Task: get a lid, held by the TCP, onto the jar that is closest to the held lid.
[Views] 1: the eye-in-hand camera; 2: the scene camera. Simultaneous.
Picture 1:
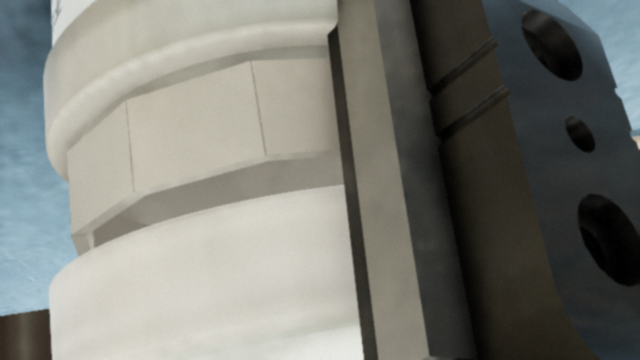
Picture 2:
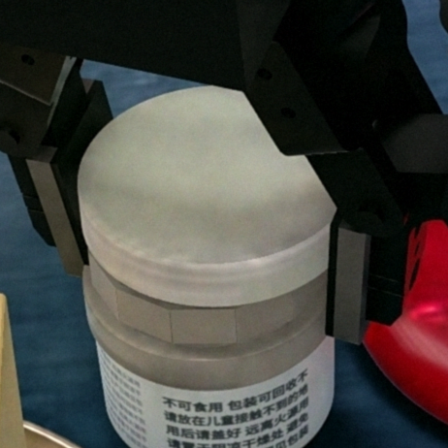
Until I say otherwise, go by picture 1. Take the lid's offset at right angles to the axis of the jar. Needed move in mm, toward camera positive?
2.4 mm
